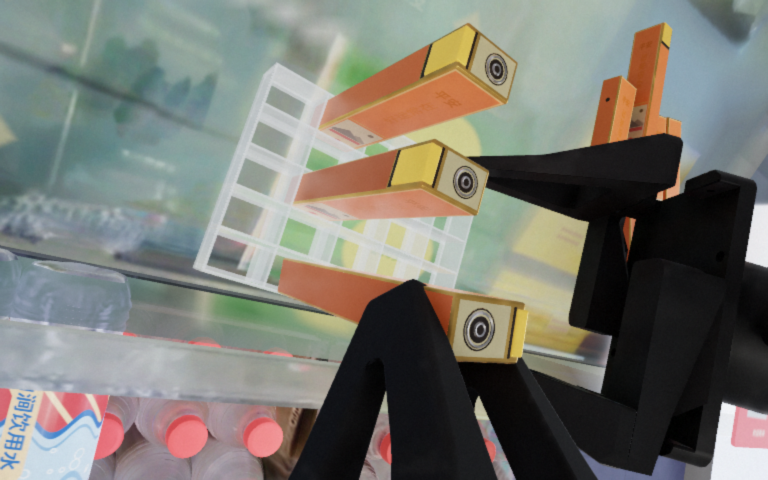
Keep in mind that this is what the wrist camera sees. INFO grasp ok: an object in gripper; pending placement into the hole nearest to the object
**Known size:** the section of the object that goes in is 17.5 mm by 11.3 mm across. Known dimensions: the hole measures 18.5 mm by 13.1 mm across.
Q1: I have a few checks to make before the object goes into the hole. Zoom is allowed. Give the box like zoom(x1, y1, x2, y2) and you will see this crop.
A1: zoom(180, 190, 350, 360)
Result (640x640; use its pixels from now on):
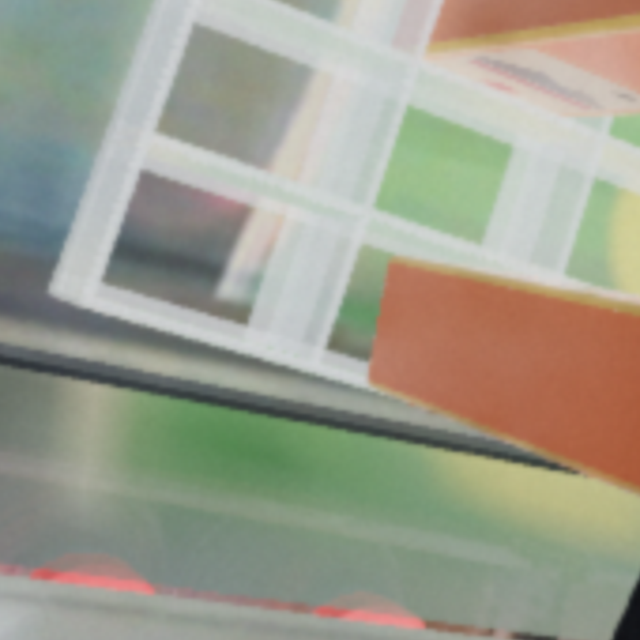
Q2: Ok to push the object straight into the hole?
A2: No. Roll the object 9° clockwise, as seen from its tail end. Then slide it straight in.
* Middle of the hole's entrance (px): (441, 322)
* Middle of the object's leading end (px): (471, 333)
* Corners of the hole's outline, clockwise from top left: (369, 219), (553, 282), (509, 419), (320, 364)
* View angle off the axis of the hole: 23°
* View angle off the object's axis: 24°
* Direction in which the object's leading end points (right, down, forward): [-0.53, -0.04, 0.84]
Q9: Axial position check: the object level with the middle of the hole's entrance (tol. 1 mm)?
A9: No
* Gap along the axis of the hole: 6.7 mm
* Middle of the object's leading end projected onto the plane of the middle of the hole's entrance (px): (442, 326)
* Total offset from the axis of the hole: 0.4 mm
